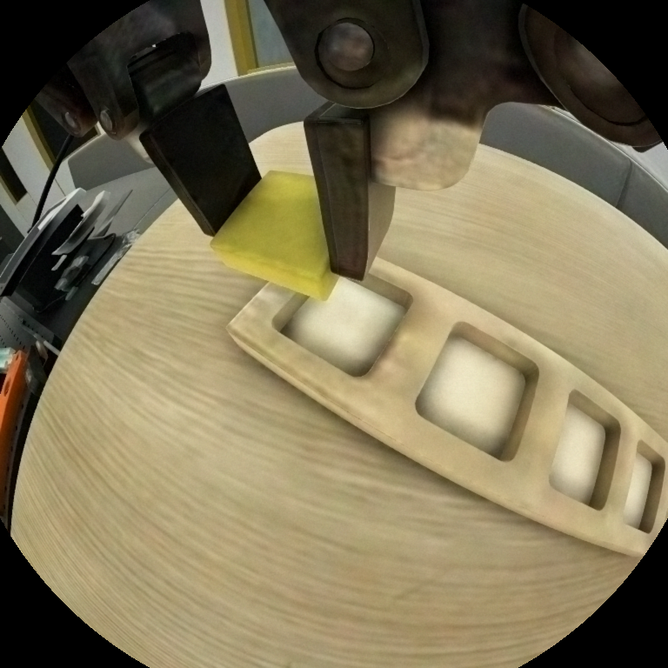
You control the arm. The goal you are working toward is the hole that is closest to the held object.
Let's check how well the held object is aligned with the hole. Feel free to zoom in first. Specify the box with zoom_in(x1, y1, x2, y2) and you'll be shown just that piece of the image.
zoom_in(170, 90, 490, 410)
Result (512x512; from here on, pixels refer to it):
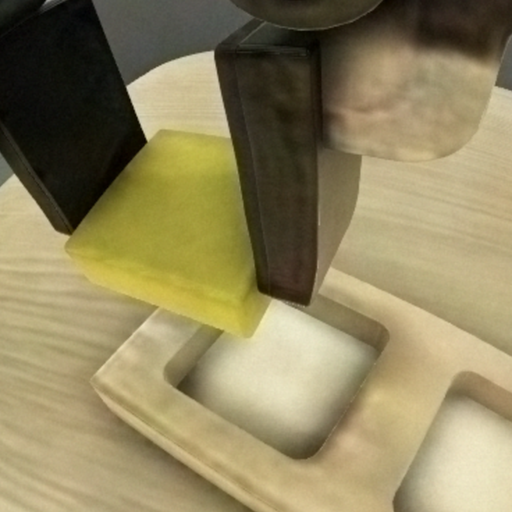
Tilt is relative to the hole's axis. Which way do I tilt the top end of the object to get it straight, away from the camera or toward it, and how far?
Away from the camera, 11 degrees
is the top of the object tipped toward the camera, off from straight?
yes
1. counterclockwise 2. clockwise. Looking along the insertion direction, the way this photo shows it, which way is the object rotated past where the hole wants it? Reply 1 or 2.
1
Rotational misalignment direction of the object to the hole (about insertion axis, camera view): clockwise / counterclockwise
counterclockwise
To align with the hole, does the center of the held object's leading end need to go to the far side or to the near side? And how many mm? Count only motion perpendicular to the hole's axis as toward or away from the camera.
8.3 mm to the near side
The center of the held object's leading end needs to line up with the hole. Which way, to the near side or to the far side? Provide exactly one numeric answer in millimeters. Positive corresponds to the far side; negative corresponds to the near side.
-8.3
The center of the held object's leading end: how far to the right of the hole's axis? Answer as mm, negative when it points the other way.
-10.5
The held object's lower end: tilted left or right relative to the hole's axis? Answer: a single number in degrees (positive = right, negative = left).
5
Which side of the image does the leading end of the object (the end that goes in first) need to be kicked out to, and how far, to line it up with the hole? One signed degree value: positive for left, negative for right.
5°
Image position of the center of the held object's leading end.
[206, 238]
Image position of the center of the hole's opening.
[278, 350]
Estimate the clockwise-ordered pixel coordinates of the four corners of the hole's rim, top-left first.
[257, 265], [396, 329], [307, 469], [154, 375]
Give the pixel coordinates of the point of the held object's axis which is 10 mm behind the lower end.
[191, 198]
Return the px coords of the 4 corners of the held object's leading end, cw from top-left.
[175, 167], [326, 202], [251, 343], [89, 283]
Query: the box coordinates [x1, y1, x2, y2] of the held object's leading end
[89, 167, 326, 343]
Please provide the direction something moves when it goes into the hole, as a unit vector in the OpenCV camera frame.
[0.05, 0.49, 0.87]
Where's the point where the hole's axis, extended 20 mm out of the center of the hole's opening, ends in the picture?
[275, 279]
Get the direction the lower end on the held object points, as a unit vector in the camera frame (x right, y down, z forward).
[0.11, 0.32, 0.94]
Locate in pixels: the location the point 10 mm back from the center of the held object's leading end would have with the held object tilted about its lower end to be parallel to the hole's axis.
[196, 190]
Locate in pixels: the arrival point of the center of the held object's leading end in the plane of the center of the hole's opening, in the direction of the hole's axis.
[223, 325]
